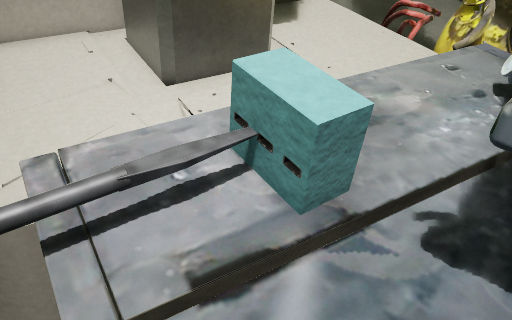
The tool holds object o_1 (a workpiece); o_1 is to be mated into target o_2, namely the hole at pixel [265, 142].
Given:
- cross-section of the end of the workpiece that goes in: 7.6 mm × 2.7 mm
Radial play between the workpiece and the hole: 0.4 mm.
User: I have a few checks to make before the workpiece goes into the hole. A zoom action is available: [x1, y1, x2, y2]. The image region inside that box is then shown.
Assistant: [180, 80, 280, 180]
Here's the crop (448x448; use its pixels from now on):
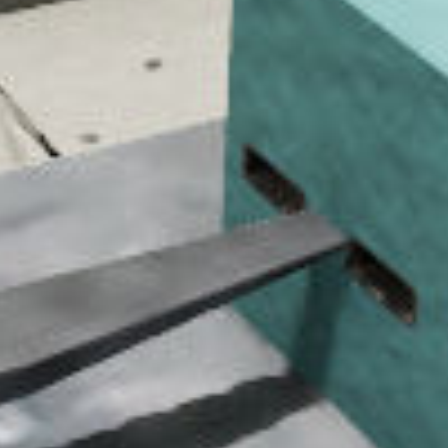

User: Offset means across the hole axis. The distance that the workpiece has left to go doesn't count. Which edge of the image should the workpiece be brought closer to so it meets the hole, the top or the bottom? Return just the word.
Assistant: bottom

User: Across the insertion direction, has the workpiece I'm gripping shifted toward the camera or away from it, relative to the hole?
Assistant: It has shifted away from the camera.

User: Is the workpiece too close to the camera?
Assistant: No.

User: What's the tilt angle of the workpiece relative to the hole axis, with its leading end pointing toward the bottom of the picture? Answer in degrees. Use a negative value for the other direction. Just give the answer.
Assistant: 0
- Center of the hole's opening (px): (380, 281)
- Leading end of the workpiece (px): (331, 227)
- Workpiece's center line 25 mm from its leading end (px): (59, 324)
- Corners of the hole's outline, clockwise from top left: (352, 237), (414, 291), (410, 326), (348, 271)
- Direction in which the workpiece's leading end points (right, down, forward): [0.81, -0.32, 0.50]
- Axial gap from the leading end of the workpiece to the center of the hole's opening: 1 mm
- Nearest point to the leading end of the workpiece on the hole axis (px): (374, 283)
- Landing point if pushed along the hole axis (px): (337, 225)
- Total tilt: 1°
